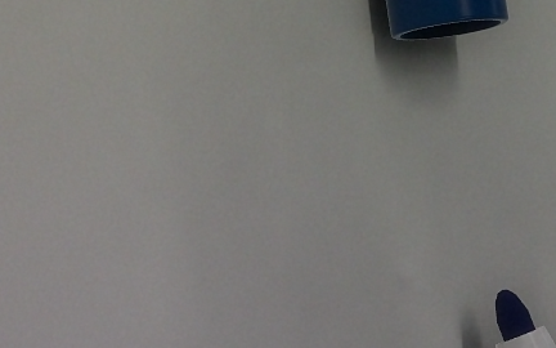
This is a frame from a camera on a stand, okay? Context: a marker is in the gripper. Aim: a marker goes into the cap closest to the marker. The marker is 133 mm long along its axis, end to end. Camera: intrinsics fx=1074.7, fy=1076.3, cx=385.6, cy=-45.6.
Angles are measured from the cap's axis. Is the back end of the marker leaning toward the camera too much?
Yes
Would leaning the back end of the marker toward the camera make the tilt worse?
Yes
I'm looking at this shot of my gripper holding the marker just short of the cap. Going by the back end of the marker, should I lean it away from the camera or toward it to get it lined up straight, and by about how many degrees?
Away from the camera, 7°
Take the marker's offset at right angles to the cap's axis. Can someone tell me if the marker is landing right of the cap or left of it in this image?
It's landing right of it.
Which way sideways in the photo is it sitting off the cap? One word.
right
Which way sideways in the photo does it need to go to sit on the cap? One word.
left
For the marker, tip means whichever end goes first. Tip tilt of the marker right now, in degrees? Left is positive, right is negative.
+13°
